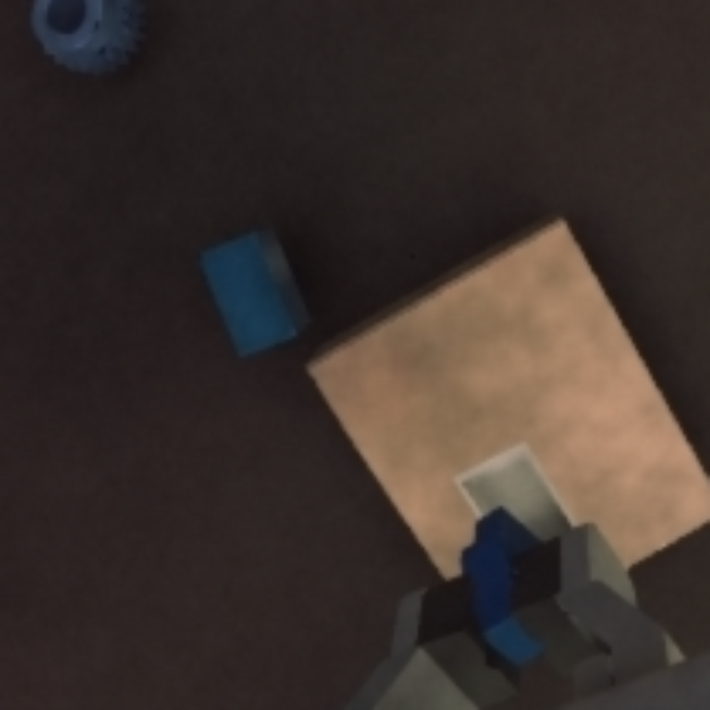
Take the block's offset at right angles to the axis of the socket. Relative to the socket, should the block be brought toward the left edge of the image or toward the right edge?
It should be brought toward the right edge.
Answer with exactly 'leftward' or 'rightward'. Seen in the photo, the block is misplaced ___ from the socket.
leftward
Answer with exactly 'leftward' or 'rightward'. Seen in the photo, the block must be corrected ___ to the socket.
rightward
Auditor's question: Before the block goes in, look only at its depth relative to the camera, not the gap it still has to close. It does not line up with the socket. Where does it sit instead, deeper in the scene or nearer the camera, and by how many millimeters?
Nearer the camera, 2.4 mm
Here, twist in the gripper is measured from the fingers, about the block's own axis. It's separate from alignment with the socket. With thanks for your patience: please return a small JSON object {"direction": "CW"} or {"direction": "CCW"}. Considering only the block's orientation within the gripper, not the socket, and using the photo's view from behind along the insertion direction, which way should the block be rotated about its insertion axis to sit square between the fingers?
{"direction": "CW"}
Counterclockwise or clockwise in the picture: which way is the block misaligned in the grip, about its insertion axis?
counterclockwise
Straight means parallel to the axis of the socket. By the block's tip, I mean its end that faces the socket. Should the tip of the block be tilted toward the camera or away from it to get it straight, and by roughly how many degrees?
Away from the camera, 14°
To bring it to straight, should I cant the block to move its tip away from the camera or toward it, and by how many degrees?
Tip away from the camera, 14°
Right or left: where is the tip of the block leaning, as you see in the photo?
right
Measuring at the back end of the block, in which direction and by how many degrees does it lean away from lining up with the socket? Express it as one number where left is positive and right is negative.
+7°
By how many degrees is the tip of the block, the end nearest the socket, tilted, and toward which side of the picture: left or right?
7° to the right
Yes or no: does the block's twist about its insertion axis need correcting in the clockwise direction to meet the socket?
Yes
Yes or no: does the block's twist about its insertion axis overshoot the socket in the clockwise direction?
No
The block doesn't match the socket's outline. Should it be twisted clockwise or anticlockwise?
clockwise
